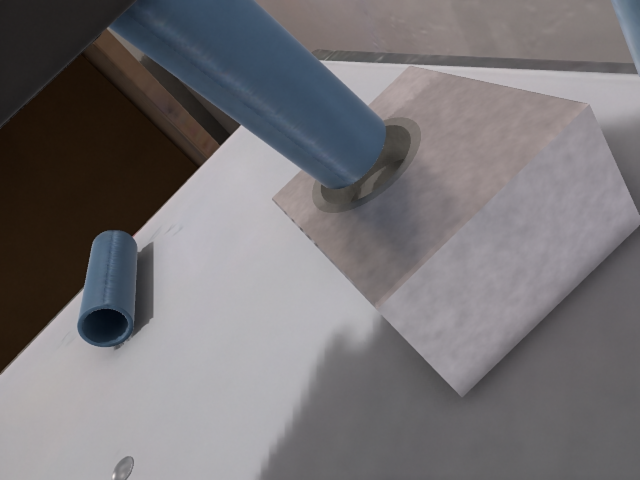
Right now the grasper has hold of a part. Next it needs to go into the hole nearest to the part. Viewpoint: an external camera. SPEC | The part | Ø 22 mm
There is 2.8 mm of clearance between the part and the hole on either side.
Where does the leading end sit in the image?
(351,151)

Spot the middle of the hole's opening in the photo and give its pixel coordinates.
(363,163)

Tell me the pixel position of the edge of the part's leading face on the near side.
(368,171)

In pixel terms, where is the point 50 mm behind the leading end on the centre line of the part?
(191,18)

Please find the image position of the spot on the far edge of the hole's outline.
(348,144)

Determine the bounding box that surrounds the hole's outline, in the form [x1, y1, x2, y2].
[320, 125, 410, 204]

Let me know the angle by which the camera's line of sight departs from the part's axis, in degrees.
55 degrees

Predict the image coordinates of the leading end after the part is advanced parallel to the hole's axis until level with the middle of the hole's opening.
(363,166)

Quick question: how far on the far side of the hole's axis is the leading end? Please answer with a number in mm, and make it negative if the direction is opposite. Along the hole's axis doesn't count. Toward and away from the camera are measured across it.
-1

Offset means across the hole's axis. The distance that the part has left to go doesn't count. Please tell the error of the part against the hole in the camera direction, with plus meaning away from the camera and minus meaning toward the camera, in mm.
-1 mm

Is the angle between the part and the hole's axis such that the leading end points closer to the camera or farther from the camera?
farther

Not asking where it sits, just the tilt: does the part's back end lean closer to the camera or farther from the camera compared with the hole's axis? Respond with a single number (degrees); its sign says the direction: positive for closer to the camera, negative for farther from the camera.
8

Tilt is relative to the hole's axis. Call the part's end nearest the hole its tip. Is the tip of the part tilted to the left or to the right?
The tip is tilted to the right.

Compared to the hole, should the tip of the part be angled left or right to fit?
Left.
